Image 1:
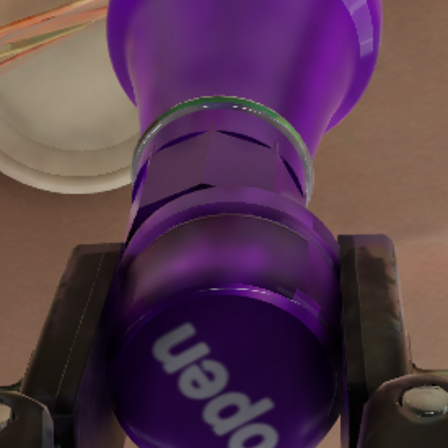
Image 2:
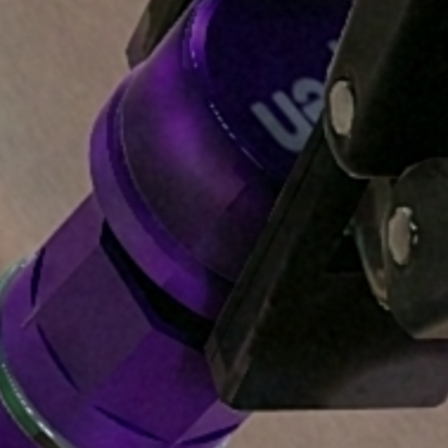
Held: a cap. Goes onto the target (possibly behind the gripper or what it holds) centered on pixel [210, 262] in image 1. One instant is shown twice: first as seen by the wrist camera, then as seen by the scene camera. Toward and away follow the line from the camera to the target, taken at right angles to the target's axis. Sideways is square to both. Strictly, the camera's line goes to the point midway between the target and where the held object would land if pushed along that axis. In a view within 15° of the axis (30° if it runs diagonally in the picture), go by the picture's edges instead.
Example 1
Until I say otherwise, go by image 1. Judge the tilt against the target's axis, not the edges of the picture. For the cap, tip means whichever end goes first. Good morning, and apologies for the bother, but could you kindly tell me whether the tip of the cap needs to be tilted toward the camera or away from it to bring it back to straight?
Toward

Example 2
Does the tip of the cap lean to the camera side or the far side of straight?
It leans to the far side, by 3°.

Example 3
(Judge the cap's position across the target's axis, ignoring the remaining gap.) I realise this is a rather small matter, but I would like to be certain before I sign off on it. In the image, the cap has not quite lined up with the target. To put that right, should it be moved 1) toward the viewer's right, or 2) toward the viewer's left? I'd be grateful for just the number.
2

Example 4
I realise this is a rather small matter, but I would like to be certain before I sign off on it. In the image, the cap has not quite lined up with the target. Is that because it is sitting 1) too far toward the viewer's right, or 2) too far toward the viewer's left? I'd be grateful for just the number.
1
